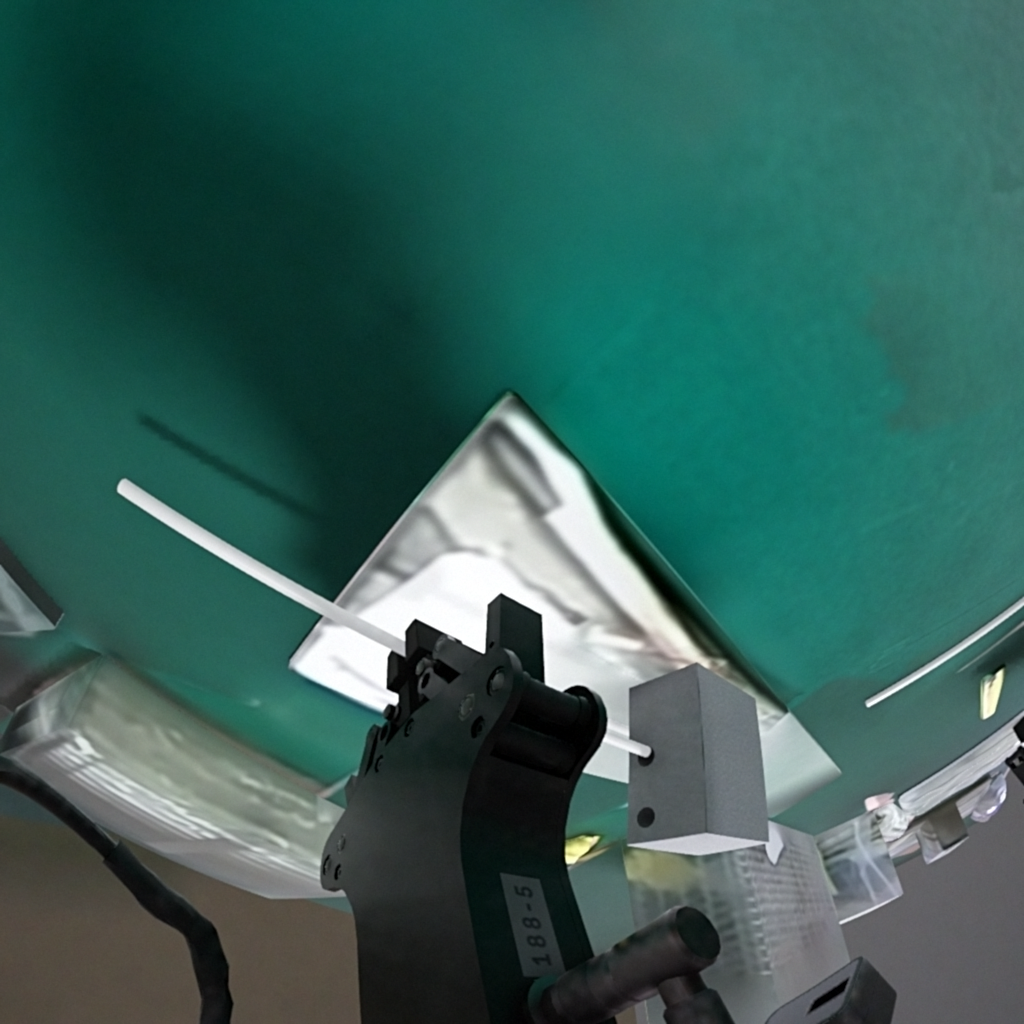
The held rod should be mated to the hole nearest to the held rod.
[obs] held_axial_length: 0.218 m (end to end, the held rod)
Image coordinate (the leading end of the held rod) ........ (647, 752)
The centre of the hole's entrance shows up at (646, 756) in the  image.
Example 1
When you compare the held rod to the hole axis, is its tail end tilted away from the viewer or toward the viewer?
away
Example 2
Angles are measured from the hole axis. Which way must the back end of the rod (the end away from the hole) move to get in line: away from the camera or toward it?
Toward it
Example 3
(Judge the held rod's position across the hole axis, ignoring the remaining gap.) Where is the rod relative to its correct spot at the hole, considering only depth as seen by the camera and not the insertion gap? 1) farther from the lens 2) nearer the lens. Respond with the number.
2
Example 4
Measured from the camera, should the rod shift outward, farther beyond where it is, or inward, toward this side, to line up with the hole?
Outward
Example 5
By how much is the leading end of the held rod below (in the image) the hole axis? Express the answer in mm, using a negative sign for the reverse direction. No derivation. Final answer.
-2
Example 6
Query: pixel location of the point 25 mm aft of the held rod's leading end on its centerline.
(606, 736)
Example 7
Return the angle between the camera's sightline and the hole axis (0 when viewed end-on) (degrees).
39.6
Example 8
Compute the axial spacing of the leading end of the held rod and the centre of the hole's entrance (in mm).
3
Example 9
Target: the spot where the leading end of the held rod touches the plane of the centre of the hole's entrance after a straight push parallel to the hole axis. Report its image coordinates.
(651, 753)
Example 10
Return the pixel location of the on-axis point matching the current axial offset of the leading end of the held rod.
(641, 755)
